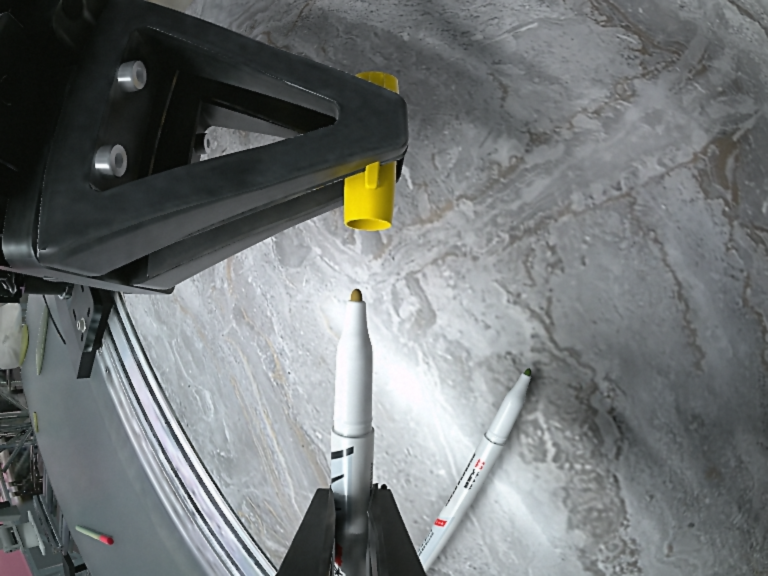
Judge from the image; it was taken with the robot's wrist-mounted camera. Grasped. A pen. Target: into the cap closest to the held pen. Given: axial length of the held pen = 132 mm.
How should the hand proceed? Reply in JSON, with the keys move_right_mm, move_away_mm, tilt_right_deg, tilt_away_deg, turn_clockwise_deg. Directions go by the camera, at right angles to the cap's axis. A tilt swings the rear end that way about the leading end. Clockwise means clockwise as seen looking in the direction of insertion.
{"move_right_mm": 1.9, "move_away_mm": 3.3, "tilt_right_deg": 0, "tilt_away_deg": -9, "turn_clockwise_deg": 0}
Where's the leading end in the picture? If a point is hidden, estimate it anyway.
[356, 288]
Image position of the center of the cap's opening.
[368, 224]
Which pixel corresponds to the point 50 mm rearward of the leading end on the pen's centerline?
[351, 492]
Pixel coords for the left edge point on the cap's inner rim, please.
[347, 224]
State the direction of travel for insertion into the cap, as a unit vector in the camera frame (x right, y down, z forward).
[0.03, -0.99, 0.10]
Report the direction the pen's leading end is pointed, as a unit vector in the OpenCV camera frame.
[0.04, -1.00, -0.06]
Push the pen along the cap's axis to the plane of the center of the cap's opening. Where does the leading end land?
[359, 220]
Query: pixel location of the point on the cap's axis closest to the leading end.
[365, 290]
